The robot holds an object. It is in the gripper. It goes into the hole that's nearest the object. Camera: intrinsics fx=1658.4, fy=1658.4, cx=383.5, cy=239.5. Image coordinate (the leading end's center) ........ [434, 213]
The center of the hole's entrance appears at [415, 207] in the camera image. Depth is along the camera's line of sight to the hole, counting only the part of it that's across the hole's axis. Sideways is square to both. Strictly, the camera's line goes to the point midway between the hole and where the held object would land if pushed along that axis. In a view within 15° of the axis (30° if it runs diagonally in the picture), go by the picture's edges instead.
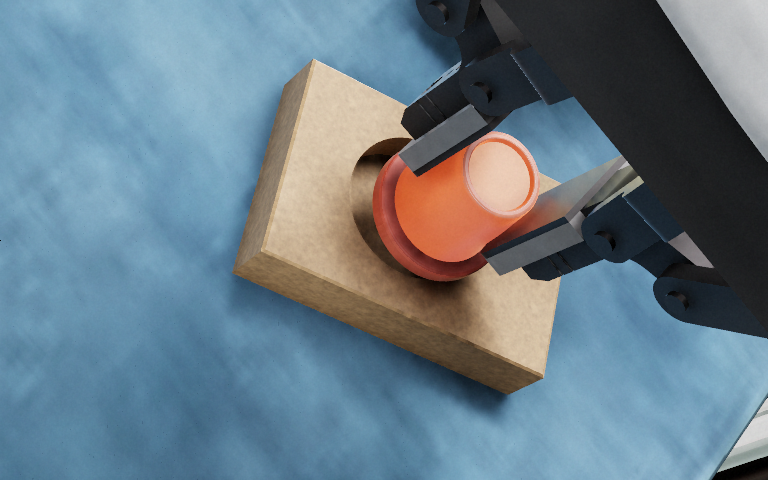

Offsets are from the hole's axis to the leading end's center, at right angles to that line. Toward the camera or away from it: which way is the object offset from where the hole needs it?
Away
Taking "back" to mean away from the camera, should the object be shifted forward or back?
forward
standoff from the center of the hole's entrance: 3.6 mm
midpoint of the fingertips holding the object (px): [487, 181]
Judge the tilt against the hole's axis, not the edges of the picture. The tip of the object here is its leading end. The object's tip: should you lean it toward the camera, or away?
toward
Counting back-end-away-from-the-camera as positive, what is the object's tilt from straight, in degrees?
-5 degrees
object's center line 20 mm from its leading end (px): [477, 188]
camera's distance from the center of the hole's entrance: 39.3 cm
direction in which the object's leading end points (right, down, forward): [-0.46, 0.26, 0.85]
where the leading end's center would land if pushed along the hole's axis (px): [426, 218]
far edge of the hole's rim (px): [464, 175]
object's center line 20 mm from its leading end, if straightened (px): [480, 182]
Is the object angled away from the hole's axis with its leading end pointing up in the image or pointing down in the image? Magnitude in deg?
2° up
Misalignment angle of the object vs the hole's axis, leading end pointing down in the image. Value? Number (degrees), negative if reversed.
-2
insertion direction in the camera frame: [-0.49, 0.33, 0.80]
